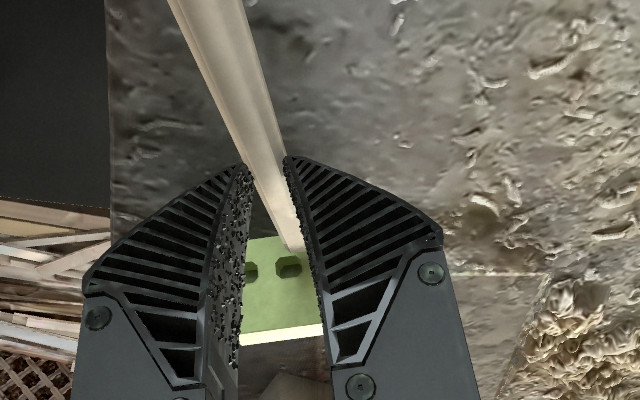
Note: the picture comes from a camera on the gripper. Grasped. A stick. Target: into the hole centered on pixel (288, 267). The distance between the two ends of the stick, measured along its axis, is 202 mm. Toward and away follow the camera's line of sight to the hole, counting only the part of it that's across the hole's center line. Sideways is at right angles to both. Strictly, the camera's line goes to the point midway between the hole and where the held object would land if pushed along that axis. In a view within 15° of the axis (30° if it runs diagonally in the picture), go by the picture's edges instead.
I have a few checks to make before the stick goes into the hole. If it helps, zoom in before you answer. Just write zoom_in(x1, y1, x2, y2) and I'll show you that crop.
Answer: zoom_in(250, 200, 350, 300)
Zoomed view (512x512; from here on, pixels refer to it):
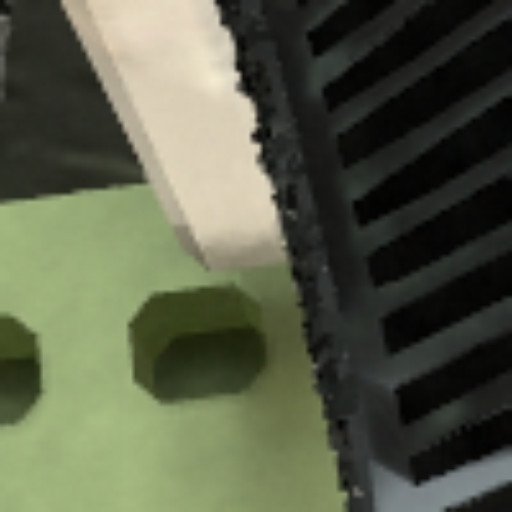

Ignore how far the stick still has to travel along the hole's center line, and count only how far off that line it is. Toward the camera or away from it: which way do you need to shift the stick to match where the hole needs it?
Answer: Toward

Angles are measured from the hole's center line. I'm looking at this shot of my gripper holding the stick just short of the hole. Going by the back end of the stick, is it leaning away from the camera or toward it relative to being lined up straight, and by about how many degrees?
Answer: Toward the camera, 5°

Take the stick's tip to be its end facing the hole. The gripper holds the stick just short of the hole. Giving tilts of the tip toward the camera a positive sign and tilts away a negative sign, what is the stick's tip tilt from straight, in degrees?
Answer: -5°
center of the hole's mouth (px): [197, 343]
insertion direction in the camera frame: [0.08, 0.35, 0.93]
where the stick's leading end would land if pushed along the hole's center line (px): [261, 259]
